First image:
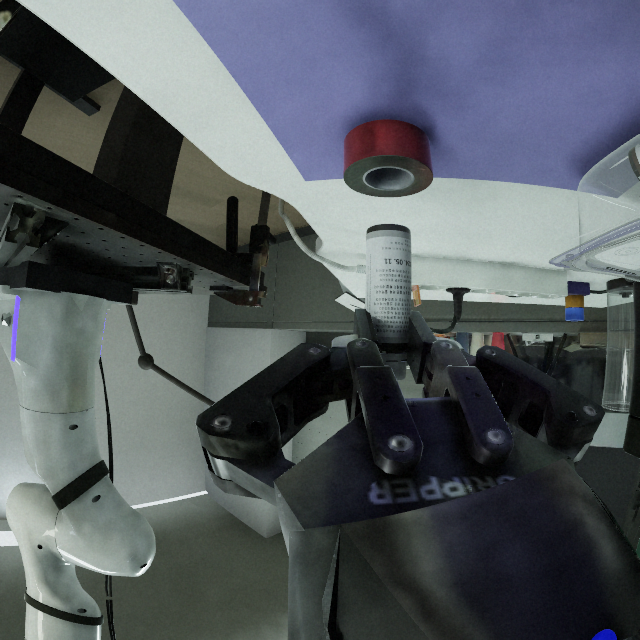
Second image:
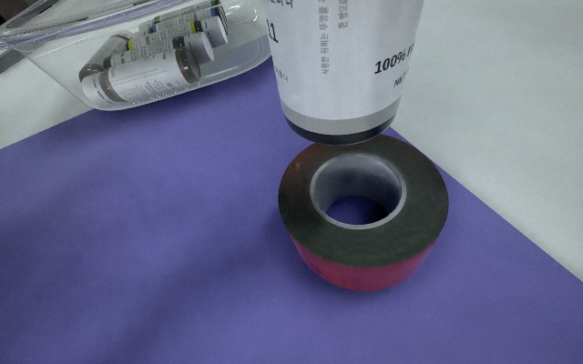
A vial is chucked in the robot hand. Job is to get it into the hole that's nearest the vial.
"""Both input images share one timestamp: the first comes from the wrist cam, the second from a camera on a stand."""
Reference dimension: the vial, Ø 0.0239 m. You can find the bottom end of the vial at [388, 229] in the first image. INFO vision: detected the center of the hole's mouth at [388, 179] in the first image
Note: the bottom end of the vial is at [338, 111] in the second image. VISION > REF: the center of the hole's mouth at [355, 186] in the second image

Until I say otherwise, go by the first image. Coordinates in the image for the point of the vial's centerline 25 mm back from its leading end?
[388, 275]
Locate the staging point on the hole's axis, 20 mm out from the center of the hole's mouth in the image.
[389, 210]
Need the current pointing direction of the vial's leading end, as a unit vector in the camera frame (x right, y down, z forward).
[0.03, -1.00, -0.01]
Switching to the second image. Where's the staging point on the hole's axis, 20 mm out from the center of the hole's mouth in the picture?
[356, 142]
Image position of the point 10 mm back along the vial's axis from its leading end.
[339, 66]
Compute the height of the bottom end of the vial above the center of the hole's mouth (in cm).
3.27
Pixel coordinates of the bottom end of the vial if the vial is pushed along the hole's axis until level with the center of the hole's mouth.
[343, 194]
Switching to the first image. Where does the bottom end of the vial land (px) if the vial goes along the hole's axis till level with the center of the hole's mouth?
[387, 175]
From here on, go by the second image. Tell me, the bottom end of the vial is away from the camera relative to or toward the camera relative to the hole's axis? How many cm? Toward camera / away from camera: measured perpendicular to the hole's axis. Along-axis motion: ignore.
0.28 cm toward
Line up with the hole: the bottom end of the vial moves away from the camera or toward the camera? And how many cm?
0.28 cm away
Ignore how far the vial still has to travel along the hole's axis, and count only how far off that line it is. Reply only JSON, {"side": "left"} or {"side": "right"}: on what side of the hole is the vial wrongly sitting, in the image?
{"side": "left"}
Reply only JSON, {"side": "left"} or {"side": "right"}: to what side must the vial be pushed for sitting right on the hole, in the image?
{"side": "right"}
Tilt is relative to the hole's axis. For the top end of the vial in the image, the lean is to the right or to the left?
right
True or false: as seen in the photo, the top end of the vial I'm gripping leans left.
False
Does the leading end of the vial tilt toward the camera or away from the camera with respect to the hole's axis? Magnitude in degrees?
2° toward
